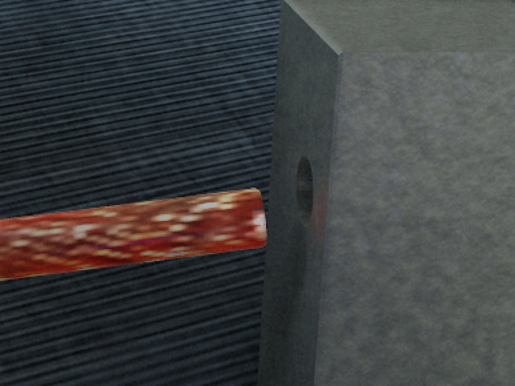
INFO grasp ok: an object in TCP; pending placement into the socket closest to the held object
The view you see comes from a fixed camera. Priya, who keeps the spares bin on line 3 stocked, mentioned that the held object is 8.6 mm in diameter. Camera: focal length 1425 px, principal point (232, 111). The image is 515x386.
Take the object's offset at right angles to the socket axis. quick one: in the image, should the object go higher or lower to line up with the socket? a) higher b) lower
a
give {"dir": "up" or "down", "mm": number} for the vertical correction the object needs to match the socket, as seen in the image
{"dir": "up", "mm": 4}
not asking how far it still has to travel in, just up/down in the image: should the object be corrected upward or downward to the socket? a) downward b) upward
b
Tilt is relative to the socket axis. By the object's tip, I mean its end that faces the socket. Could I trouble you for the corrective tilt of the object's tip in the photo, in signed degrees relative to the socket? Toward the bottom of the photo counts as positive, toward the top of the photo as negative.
+6°
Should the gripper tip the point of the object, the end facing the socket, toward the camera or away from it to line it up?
Away from it
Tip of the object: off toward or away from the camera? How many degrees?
Toward, 5°
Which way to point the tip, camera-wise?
Away from the camera.
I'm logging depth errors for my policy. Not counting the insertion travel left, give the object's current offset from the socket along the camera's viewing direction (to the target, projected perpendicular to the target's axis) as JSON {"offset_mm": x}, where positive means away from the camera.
{"offset_mm": -2}
